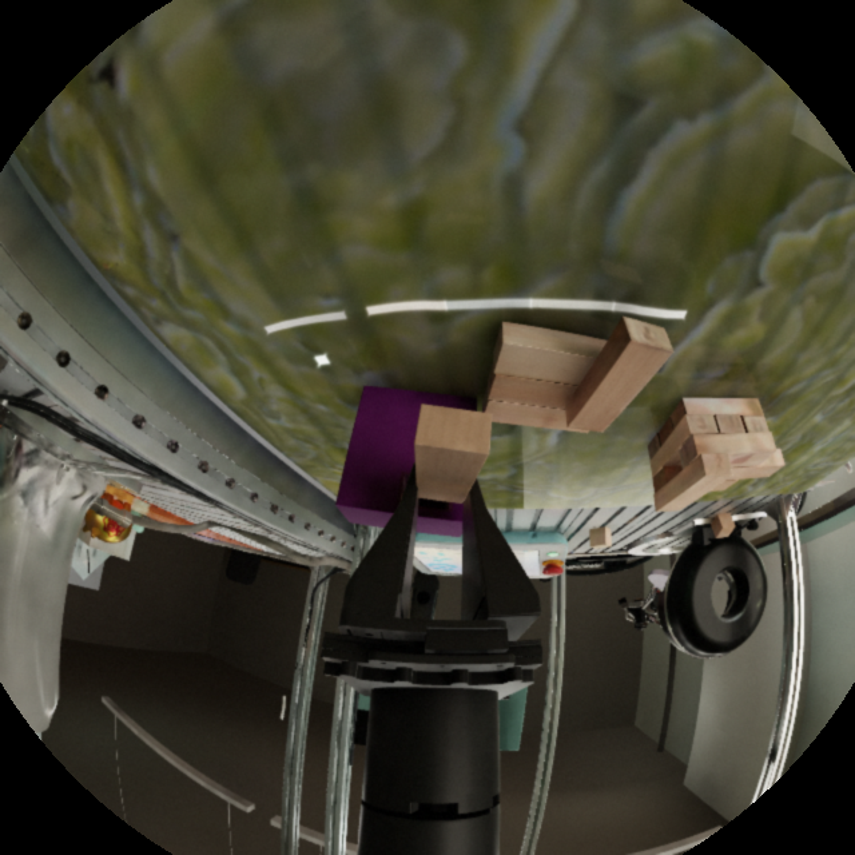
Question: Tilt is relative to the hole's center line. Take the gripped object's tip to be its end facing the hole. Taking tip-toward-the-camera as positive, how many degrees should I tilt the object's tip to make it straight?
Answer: 4 degrees
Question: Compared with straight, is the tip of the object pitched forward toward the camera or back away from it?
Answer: The tip is pitched back away from the camera.
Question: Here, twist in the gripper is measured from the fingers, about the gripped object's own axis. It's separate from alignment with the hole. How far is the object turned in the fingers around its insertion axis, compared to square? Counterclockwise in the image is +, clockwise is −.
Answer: -6°
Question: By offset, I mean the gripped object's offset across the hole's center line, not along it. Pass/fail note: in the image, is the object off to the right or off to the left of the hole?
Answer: Off to the right
